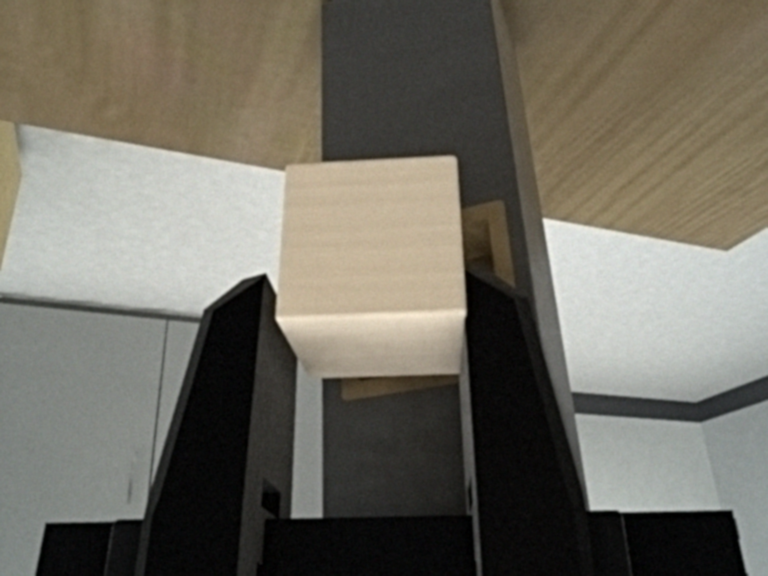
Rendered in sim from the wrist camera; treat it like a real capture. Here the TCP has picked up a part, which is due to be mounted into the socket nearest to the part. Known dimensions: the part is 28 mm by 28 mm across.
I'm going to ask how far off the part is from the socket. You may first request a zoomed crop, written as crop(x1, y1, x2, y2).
crop(180, 170, 580, 570)
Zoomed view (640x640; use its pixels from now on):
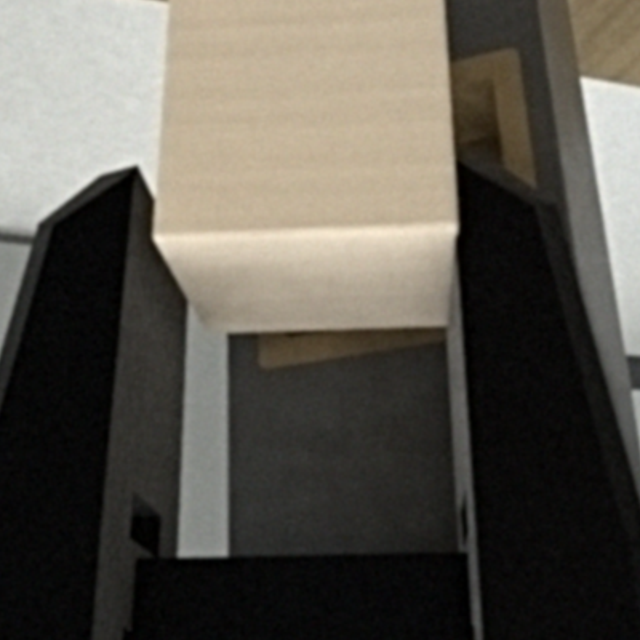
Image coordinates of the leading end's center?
(326, 218)
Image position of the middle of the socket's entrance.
(389, 205)
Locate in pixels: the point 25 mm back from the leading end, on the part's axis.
(306, 115)
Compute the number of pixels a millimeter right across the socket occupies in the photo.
7.1
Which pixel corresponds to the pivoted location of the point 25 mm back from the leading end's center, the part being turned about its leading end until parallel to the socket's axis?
(232, 127)
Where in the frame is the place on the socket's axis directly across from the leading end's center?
(340, 149)
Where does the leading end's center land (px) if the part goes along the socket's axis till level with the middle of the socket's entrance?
(378, 268)
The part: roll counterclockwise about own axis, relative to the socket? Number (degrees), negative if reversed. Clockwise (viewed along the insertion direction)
-2
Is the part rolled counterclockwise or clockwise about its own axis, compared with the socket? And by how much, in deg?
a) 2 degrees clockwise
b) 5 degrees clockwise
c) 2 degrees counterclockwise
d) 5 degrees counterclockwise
a
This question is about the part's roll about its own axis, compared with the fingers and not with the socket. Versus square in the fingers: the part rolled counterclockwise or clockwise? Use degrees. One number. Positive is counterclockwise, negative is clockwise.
0
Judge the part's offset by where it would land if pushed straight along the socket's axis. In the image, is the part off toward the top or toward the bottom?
Bottom
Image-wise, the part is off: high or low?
Low
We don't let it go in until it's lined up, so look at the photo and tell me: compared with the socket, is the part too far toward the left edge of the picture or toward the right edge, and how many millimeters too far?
Toward the left edge, 1.8 mm
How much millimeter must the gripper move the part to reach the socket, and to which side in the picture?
1.8 mm to the right
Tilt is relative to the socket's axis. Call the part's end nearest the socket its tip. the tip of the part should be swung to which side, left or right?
right
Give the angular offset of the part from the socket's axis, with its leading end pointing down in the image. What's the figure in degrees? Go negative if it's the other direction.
1
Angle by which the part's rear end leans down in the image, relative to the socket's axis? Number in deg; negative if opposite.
-1
